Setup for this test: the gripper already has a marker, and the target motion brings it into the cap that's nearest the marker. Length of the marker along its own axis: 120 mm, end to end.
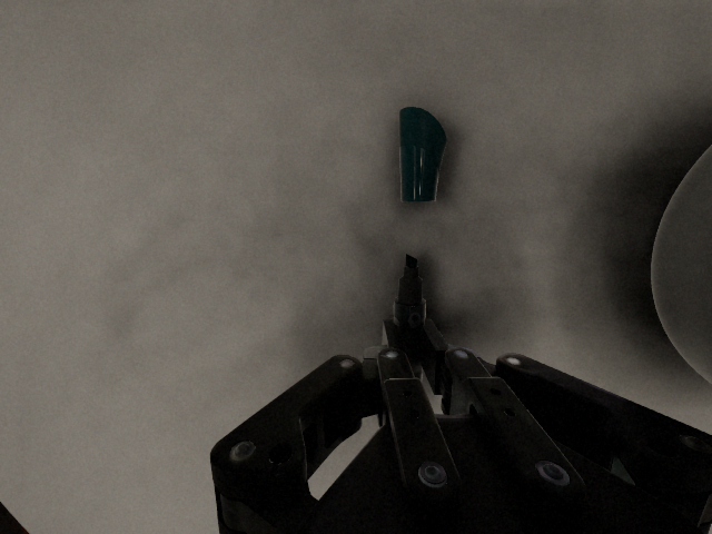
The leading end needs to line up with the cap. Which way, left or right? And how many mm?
3.3 mm right

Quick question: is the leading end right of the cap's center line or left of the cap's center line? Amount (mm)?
3.3 mm left

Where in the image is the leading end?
[410, 254]

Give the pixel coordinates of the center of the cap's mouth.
[418, 201]

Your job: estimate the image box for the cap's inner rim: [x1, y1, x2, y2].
[404, 201, 432, 201]

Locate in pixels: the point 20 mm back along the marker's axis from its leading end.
[408, 292]

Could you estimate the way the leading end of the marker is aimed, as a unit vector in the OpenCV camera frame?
[0.00, -0.97, -0.22]

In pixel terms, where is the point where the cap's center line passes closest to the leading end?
[416, 253]

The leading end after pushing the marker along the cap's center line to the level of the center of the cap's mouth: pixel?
[411, 201]
